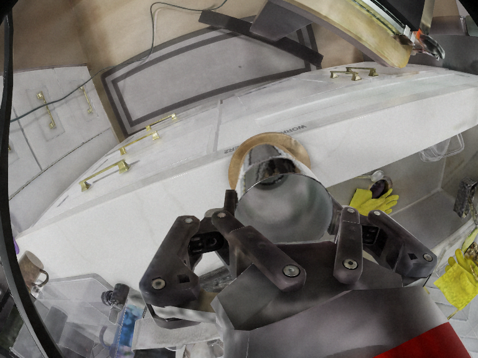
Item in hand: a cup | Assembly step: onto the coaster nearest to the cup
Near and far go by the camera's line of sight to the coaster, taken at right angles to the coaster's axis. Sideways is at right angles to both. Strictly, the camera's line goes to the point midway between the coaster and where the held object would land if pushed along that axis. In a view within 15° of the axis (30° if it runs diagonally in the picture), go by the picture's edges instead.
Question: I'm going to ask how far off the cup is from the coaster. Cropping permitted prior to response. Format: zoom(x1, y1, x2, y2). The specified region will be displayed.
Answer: zoom(150, 20, 390, 260)
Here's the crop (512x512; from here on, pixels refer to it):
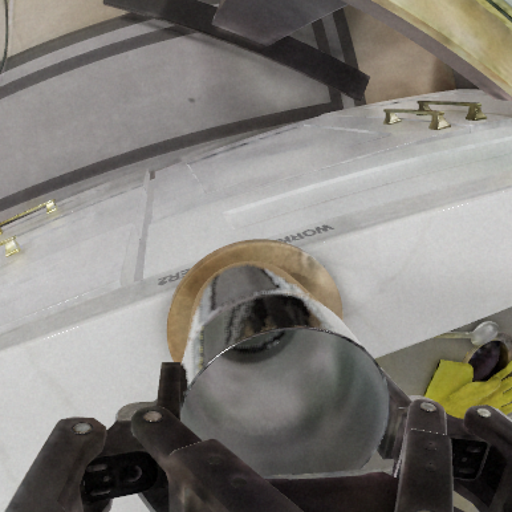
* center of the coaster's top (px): (258, 331)
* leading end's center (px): (247, 311)
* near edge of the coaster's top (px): (222, 251)
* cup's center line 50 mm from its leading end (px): (263, 355)
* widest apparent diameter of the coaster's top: 180 px
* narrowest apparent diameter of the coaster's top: 158 px
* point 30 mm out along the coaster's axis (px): (270, 360)
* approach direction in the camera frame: [-0.06, -0.47, 0.88]
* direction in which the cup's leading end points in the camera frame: [-0.01, -0.41, 0.91]
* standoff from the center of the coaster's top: 8.3 mm
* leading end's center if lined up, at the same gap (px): (261, 339)
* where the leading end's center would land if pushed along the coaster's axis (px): (244, 304)
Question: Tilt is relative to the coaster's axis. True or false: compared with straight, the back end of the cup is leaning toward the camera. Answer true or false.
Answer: true
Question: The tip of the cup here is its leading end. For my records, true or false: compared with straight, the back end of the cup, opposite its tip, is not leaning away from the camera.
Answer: True
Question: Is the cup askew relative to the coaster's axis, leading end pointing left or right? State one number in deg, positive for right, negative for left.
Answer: +1
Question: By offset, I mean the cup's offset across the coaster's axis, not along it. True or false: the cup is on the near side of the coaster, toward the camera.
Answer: True
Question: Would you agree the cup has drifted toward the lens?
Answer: Yes
